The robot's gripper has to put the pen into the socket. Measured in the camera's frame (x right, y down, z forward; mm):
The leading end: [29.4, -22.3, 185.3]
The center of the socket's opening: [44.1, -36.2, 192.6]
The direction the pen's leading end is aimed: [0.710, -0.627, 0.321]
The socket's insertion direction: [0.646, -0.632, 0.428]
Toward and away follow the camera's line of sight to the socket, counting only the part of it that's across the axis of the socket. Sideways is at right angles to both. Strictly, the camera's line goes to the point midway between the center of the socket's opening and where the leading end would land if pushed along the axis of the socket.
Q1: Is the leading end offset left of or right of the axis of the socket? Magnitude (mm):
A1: 0.3 mm left

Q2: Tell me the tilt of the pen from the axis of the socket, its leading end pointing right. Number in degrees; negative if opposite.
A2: 3

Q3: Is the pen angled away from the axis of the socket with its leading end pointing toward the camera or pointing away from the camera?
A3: toward

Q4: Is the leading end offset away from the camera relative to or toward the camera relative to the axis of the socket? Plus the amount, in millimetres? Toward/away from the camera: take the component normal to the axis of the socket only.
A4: 2.1 mm away
